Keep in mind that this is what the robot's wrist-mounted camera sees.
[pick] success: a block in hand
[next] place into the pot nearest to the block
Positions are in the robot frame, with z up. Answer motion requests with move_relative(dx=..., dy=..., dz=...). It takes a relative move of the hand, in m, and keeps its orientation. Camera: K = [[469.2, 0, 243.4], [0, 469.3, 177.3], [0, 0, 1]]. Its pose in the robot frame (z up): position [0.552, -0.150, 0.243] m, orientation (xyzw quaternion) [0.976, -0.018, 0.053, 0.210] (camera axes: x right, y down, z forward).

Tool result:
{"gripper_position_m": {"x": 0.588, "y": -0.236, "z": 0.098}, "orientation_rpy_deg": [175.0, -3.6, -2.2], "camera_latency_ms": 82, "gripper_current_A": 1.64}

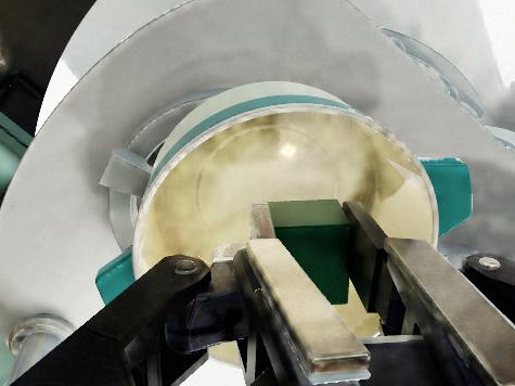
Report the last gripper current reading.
1.64 A
